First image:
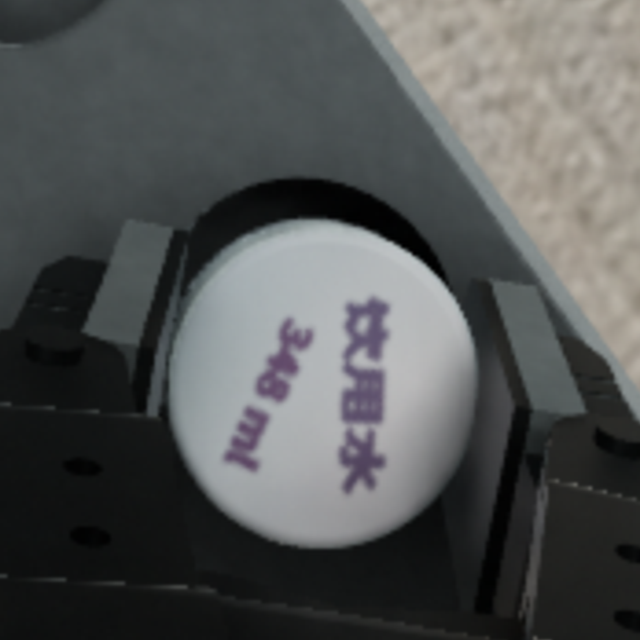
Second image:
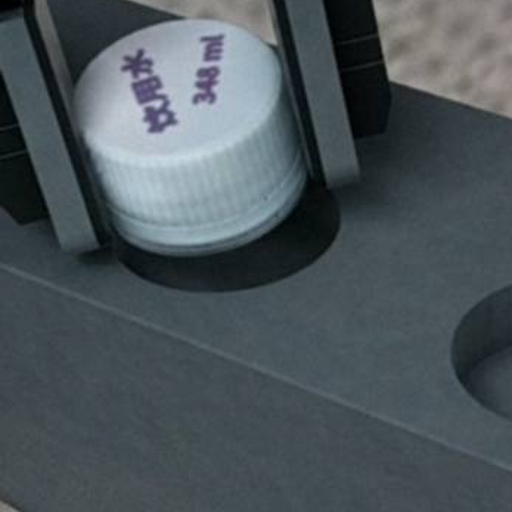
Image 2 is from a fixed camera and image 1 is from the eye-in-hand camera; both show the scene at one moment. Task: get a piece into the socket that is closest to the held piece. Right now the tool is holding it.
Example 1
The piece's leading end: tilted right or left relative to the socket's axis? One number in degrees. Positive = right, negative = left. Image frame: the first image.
-8
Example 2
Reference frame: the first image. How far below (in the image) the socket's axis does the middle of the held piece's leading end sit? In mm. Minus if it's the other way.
2.1
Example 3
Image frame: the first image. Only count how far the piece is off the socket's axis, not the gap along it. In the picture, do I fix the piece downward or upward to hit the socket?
Fix it upward in the picture.
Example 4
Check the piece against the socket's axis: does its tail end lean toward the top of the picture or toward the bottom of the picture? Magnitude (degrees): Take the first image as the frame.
up, 8 degrees
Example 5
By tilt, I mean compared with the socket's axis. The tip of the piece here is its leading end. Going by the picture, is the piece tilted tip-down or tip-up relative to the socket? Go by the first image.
tip-down
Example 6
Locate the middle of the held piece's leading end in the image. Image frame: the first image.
(311, 366)
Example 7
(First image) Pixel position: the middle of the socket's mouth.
(301, 334)
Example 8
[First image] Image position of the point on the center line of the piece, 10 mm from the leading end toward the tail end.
(315, 373)
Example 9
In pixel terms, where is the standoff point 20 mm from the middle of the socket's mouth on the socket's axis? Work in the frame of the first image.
(280, 372)
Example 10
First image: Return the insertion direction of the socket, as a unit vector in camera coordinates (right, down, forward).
[0.07, 0.04, 1.00]
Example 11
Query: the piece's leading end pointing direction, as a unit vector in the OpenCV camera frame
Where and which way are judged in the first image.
[-0.07, 0.18, 0.98]
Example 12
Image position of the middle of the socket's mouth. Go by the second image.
(225, 222)
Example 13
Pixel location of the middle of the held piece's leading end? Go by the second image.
(205, 179)
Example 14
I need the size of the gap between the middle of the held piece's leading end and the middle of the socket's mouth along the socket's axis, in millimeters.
7.0 mm
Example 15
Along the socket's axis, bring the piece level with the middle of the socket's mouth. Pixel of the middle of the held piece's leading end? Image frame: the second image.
(210, 218)
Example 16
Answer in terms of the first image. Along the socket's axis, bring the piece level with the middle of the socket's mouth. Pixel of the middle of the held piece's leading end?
(317, 353)
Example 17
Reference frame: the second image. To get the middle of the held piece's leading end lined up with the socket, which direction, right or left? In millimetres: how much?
right, 2.2 mm
